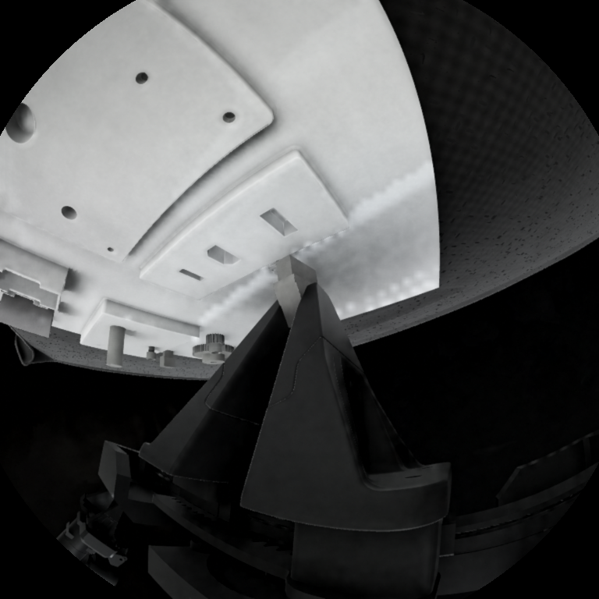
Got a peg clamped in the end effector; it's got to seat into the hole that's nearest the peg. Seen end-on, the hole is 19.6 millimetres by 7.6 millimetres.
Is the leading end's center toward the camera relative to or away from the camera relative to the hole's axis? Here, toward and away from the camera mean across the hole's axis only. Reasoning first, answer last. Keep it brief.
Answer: Leading end at (296, 266), hole at (279, 223)
Gap along the axis ≈ 21.7 mm
Pushed straight in, it lands at (290, 227)
Its miss has a component of 5.0 px away from the camera
Scale that way ≈ 1.44 px/mm
Offset = 5.0 / 1.44 = 3.5 mm
Final answer: away
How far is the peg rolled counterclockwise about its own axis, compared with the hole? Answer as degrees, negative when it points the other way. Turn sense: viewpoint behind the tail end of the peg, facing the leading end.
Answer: 5
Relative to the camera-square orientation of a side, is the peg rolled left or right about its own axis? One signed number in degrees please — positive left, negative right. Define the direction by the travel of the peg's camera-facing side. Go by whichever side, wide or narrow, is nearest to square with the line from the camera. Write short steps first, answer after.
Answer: Across its leading end, its midline runs from (290, 269) to (303, 262)
Square to the camera, that would run from (288, 267) to (304, 265)
So it's rolled about 32° left
Final answer: 32
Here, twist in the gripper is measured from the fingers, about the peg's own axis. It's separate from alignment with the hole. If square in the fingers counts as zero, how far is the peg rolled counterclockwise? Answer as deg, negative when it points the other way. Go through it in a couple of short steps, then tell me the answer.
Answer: Across its leading end, its midline runs from (290, 269) to (303, 262)
Square in the fingers, that would run from (290, 269) to (303, 263)
So it's rolled about 2° counterclockwise
Final answer: 2
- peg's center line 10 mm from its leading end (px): (300, 288)
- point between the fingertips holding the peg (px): (305, 293)
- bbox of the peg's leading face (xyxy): [275, 254, 315, 276]
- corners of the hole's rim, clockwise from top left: (259, 216), (273, 207), (298, 230), (284, 237)
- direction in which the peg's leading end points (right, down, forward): [-0.14, -0.92, 0.38]
